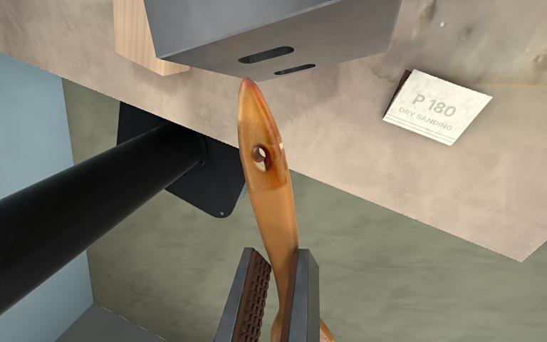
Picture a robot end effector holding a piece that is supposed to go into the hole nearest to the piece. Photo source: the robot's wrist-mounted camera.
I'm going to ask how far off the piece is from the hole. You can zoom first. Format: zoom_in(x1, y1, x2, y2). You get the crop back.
zoom_in(130, 0, 390, 260)
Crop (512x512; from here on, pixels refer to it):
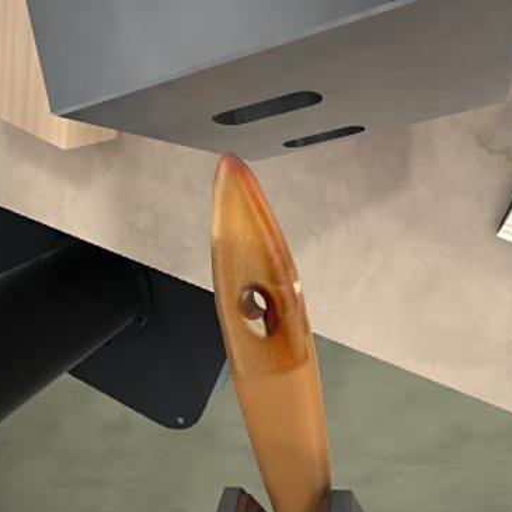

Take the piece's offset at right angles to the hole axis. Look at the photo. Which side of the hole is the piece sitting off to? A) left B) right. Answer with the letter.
A

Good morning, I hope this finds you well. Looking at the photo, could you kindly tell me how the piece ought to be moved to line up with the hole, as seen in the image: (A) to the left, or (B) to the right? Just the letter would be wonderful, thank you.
B

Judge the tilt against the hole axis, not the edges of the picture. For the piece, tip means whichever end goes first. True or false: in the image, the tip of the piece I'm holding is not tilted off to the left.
False

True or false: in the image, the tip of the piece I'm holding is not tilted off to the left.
False

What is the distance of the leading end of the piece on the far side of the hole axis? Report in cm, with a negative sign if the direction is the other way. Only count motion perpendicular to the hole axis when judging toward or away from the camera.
-0.3

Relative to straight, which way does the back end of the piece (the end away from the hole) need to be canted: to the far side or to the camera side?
Camera side

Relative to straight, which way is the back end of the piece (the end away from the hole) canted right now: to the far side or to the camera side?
Far side

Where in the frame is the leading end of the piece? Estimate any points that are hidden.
(228, 152)

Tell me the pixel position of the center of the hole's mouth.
(267, 109)

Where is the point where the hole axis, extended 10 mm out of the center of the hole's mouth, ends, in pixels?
(274, 157)

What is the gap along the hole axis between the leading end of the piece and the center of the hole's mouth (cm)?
0.8

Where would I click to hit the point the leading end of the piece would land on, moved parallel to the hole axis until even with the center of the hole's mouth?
(221, 113)

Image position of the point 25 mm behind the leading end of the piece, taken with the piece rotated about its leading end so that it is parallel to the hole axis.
(248, 271)

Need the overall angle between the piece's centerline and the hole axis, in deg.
5
